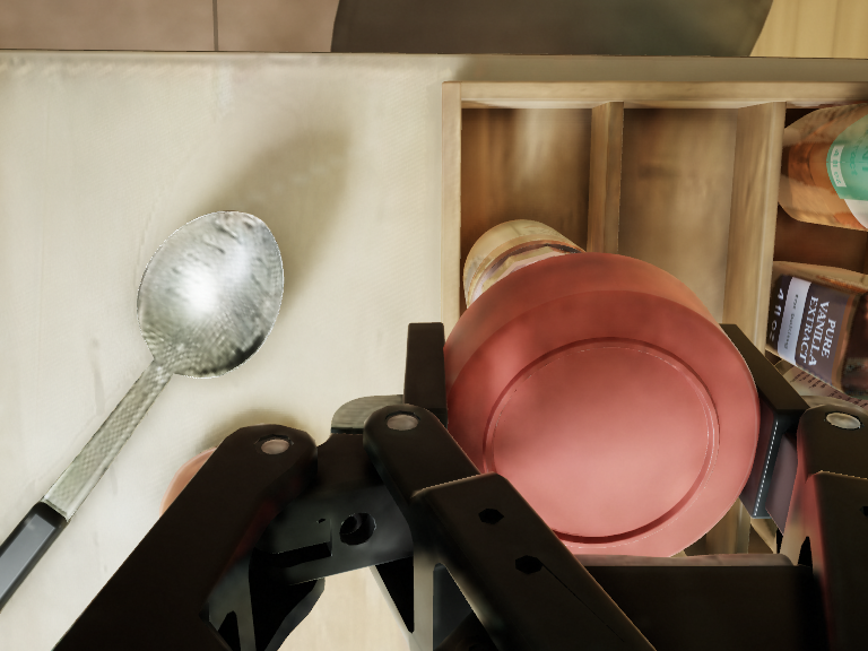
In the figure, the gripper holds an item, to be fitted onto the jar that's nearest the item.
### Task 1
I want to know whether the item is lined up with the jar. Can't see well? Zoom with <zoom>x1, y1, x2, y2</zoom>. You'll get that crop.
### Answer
<zoom>370, 90, 860, 580</zoom>
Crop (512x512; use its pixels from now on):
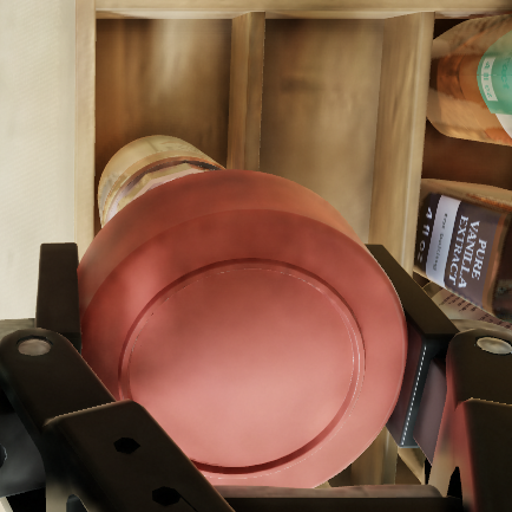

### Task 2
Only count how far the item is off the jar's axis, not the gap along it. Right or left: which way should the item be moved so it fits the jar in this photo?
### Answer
right

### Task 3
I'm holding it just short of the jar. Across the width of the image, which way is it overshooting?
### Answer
To the left.

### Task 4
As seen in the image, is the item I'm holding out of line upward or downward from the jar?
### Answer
upward

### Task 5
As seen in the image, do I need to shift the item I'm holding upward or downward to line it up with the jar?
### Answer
downward

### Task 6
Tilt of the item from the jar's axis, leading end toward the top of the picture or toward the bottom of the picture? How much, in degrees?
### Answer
10° up

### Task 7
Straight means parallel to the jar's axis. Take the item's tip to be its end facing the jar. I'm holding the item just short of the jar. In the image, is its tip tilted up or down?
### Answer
Up

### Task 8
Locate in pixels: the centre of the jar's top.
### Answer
[191, 249]

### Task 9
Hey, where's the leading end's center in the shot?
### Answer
[220, 318]

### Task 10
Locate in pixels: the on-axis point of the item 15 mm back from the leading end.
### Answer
[236, 357]

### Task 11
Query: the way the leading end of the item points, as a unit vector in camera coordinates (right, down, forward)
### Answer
[-0.01, -0.36, 0.93]

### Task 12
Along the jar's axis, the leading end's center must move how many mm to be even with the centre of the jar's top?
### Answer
Can't tell exactly from nearly end-on: probably 89 to 116 mm. A side view would settle it.

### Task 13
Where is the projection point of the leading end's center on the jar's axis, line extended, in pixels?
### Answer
[269, 364]

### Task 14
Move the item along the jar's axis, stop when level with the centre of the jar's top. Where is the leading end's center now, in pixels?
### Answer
[161, 221]
